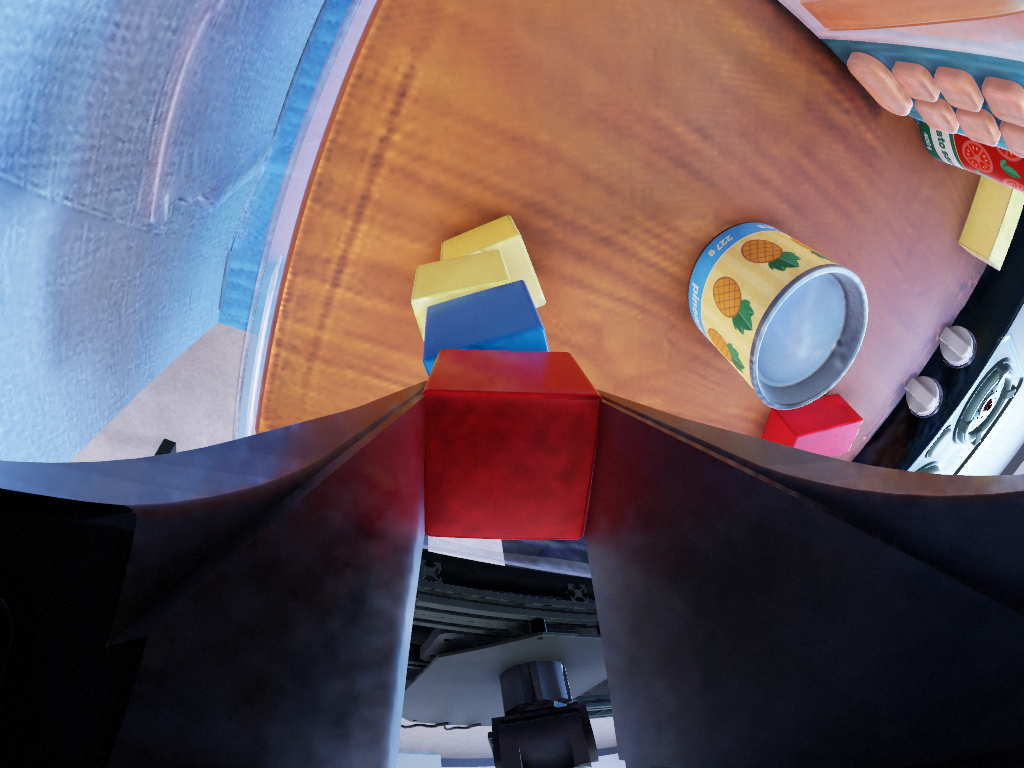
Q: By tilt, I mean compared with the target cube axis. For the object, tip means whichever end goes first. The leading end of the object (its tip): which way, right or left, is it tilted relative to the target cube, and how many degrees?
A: Right, 2°

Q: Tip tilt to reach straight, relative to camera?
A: 17° toward the camera.

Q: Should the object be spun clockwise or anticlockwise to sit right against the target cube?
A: anticlockwise

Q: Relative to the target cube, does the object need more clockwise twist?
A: No.

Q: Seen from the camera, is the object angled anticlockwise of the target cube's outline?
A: No
